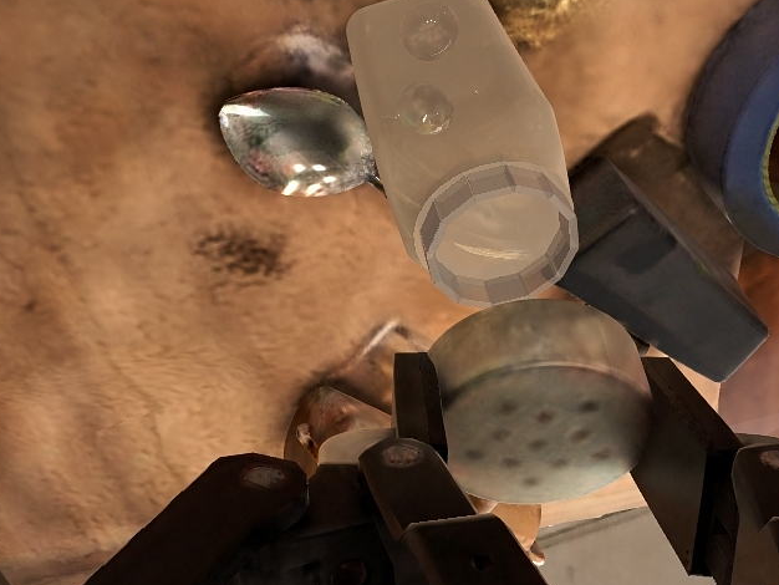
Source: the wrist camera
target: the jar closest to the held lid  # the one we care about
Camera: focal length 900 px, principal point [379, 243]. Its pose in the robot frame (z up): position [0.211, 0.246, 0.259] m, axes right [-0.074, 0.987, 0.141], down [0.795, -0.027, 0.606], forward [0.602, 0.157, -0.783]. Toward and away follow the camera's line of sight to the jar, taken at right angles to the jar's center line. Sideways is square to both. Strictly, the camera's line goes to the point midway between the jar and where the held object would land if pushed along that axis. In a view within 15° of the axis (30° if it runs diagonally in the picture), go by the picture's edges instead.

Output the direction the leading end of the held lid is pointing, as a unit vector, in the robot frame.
[-0.03, 0.13, -0.99]
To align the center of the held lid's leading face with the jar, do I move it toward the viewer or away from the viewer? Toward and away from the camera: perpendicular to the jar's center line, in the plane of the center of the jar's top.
Away
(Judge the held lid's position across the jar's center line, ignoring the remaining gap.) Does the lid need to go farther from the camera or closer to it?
Farther from the camera, by 4.8 mm.
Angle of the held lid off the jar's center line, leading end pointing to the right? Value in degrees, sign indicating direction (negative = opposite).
+7
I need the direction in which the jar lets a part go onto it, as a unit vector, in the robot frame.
[0.00, 0.00, -1.00]
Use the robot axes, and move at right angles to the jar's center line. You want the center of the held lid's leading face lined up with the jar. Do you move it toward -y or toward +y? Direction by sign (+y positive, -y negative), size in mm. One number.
+6.3
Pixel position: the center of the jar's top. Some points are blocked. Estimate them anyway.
[503, 251]
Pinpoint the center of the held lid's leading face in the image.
[527, 373]
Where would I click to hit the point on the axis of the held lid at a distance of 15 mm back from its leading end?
[538, 437]
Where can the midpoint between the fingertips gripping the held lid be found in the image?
[526, 403]
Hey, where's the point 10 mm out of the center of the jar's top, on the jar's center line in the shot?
[515, 279]
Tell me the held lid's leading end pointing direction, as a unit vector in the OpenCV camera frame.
[-0.01, -0.63, 0.78]
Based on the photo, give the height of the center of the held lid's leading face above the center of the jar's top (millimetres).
40.4 mm
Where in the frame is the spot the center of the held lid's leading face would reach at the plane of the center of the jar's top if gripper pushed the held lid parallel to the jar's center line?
[478, 243]
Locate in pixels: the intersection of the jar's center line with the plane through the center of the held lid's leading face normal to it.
[556, 380]
